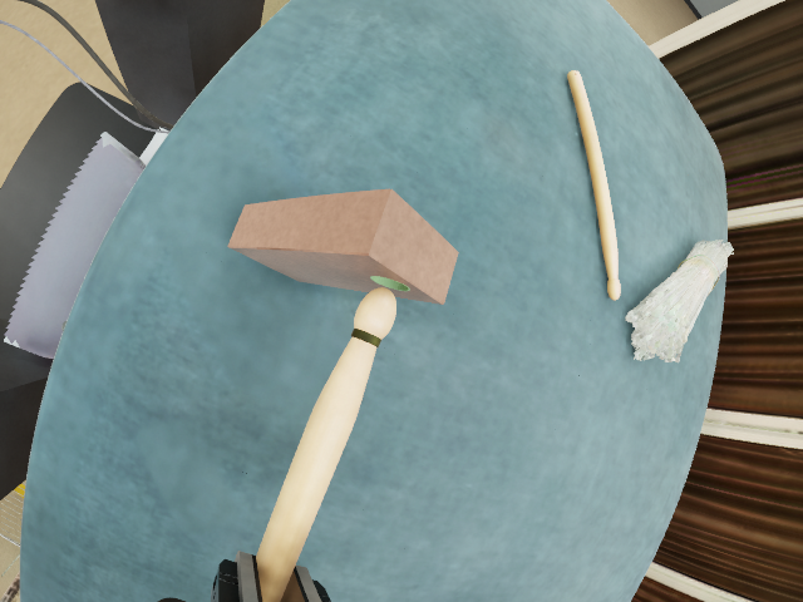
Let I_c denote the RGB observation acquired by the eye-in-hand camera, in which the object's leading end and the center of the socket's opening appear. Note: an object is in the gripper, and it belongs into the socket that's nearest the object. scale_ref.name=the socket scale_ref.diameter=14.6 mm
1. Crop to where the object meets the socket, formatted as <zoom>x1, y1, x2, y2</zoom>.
<zoom>270, 210, 490, 430</zoom>
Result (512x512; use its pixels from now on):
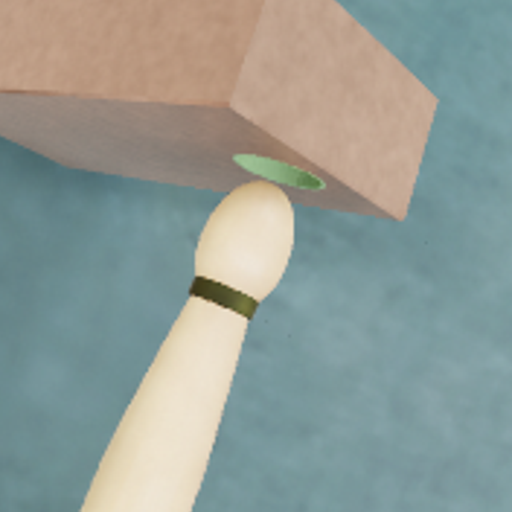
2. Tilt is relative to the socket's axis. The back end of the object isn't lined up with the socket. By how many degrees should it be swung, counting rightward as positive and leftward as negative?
+5°
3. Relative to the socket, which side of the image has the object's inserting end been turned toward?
Right
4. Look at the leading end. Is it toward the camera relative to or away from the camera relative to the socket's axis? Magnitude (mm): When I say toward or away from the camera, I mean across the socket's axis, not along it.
Unclear from this view: somewhere between 14 mm toward and 4 mm toward. A closer look or another angle would help.
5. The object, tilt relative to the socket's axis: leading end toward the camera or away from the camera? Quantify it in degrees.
away, 2°
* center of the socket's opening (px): (279, 172)
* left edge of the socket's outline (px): (236, 158)
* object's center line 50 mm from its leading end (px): (147, 482)
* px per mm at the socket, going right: 6.1
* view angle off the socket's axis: 78°
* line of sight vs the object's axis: 77°
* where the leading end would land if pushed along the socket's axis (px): (277, 164)
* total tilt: 5°
